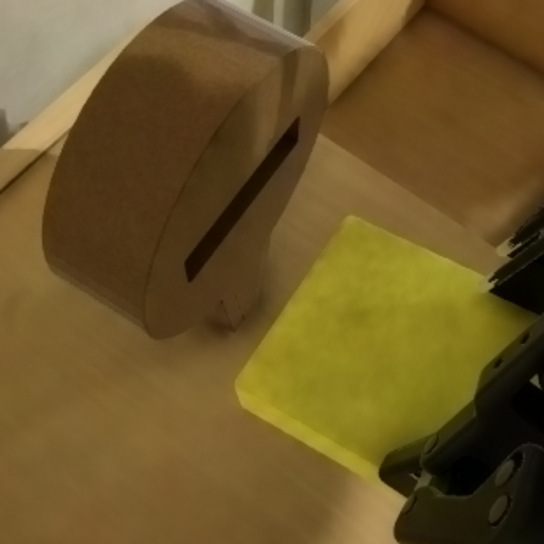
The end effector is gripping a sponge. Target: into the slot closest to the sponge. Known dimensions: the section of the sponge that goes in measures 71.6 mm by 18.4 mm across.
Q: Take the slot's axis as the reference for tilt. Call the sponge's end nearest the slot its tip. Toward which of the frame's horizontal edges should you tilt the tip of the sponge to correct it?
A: Toward the top edge

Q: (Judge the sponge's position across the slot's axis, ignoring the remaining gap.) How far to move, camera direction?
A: 17.2 mm away from the camera.

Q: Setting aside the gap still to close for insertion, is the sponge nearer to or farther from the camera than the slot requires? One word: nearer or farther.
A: nearer

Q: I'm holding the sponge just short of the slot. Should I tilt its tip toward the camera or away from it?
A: Toward the camera.

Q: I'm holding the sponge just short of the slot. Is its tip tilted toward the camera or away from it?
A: Away from the camera.

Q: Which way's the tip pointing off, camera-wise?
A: Away from the camera.

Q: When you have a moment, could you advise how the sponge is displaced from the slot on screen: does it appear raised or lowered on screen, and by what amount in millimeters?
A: Lowered, 23.4 mm

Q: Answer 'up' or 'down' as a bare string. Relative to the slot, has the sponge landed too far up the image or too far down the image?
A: down

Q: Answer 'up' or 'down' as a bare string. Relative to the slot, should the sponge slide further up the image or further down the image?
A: up
